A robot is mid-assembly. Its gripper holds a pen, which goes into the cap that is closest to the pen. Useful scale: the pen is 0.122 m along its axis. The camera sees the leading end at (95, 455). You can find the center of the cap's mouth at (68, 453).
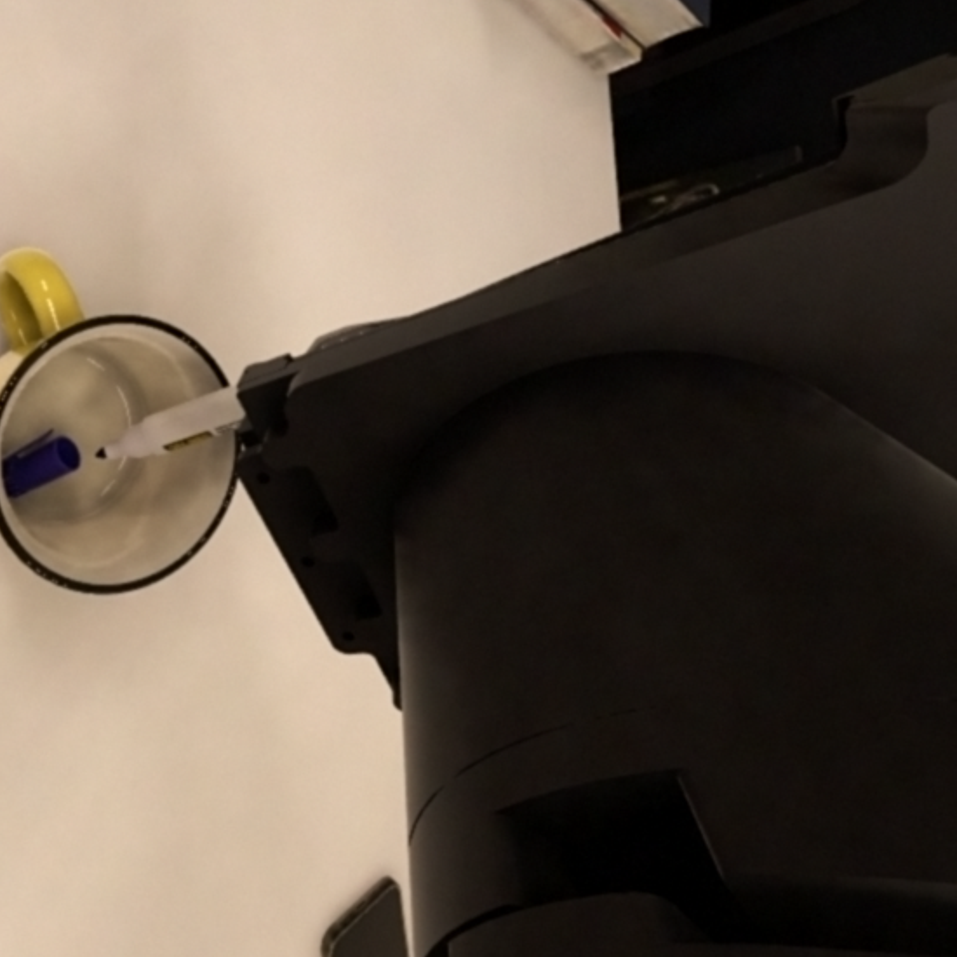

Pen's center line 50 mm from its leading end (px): (201, 418)
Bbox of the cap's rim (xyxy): [56, 438, 79, 468]
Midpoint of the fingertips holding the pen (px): (344, 354)
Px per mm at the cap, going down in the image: 2.4
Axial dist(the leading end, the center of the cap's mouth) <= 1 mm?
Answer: No
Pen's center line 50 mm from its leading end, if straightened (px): (199, 404)
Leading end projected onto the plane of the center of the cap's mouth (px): (74, 466)
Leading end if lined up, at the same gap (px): (89, 442)
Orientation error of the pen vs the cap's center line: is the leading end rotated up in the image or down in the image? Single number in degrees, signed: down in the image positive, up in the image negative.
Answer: -6
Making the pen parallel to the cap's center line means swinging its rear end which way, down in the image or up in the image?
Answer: Up
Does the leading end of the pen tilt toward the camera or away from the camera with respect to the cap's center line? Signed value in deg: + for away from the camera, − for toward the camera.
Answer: 4
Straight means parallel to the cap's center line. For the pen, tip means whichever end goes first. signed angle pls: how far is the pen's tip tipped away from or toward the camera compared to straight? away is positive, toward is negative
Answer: +4°
